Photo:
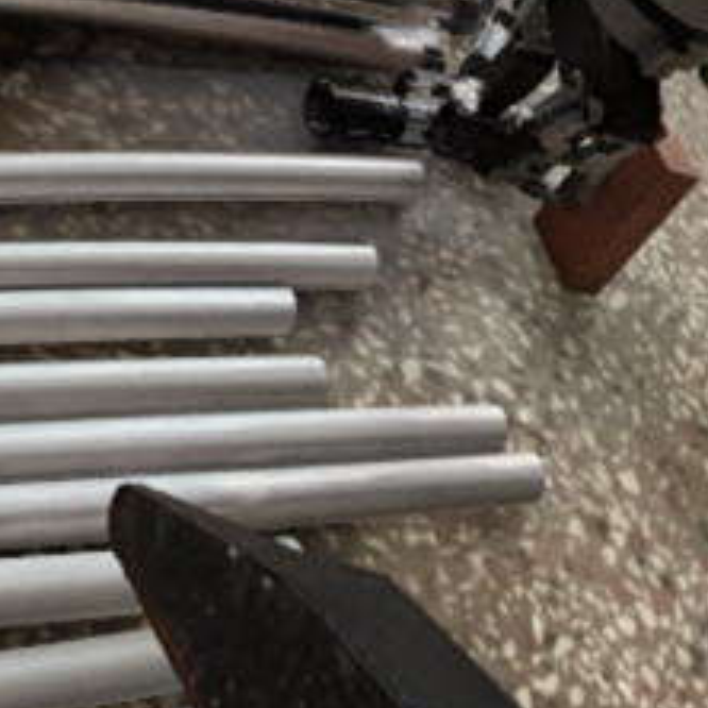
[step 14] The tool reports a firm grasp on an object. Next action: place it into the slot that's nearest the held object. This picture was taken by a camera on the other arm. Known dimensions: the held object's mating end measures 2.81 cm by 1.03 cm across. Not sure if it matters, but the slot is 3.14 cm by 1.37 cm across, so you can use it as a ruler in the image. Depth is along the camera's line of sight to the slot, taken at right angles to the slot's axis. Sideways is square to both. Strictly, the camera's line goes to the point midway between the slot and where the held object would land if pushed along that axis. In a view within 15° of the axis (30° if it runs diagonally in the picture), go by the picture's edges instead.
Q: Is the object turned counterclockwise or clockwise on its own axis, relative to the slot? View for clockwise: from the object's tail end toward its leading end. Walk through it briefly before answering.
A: Across its leading end, its midline runs from (569,201) to (587,163)
Matched to the slot, that would run from (567,197) to (590,167)
So it's rolled about 18° counterclockwise
So: counterclockwise
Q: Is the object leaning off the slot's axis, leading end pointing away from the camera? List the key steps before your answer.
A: If it were straight, the object would be seen about 44° from end-on
It's seen about 56° from end-on
Its tail end leans 56 - 44 = 12° away from the camera, so its leading end points towards the camera
So: no
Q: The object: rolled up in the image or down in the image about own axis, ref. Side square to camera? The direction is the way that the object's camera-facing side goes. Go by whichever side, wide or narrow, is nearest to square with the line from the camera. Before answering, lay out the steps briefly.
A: Across its leading end, its midline runs from (569,201) to (587,163)
Square to the camera, that would run from (572,204) to (584,161)
So it's rolled about 17° down in the image
So: down
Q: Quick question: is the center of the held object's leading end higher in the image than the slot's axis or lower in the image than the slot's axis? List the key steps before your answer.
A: Leading end at (578,182), slot at (597,172)
Gap along the axis ≈ 15.5 mm
Pushed straight in, it lands at (598,187)
Its miss has a component of 14.8 px down in the image
Scale that way ≈ 2.11 px/mm
Offset = 14.8 / 2.11 = 7.0 mm
So: lower
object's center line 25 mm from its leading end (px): (539,165)
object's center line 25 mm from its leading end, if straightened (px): (544,174)
